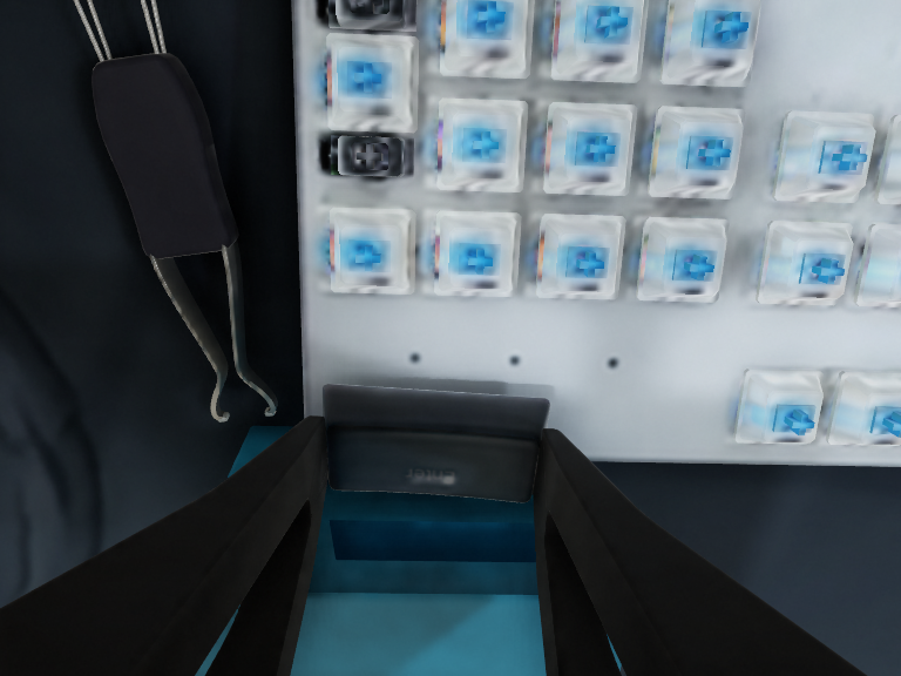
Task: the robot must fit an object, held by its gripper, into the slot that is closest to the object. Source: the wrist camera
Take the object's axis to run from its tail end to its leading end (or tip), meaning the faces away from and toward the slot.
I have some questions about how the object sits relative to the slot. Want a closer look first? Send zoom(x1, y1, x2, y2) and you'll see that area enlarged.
zoom(200, 180, 640, 620)
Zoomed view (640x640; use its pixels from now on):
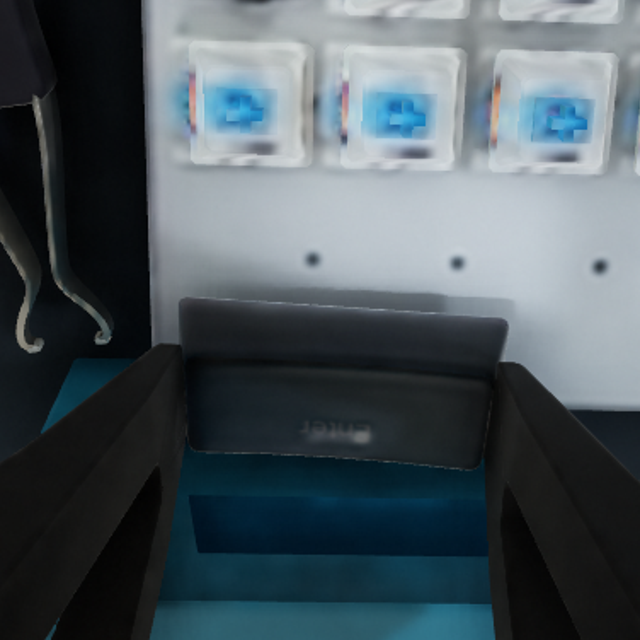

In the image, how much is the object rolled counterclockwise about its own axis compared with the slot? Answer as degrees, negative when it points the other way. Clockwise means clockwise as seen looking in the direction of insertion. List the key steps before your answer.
Across its leading end, its midline runs from (176, 434) to (494, 456)
Matched to the slot, that would run from (175, 440) to (493, 450)
So it's rolled about 3° clockwise
=> -3

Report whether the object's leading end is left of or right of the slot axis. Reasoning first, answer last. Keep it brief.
Leading end at (335, 445), slot at (344, 525)
Gap along the axis ≈ 13.2 mm
Pushed straight in, it lands at (333, 523)
Its miss has a component of 11.3 px left
Scale that way ≈ 7.37 px/mm
Offset = 11.3 / 7.37 = 1.5 mm
=> left

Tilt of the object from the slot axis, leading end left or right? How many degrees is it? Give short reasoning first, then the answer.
Leading end at (335, 445)
10 mm back along its center line: (339, 381)
If it were straight, that would be at (337, 380)
The difference has a component of 1.5 px right
At about 8.0 px/mm, that's 1.5 / 8.0 = 0.2 mm
Its tail end leans asin(0.2 / 10) = 1° that way, so its leading end points left
=> 1 deg left

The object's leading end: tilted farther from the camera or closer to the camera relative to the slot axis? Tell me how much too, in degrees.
1 deg farther
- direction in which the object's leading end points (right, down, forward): [-0.06, 0.89, 0.44]
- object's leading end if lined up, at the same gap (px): (347, 446)
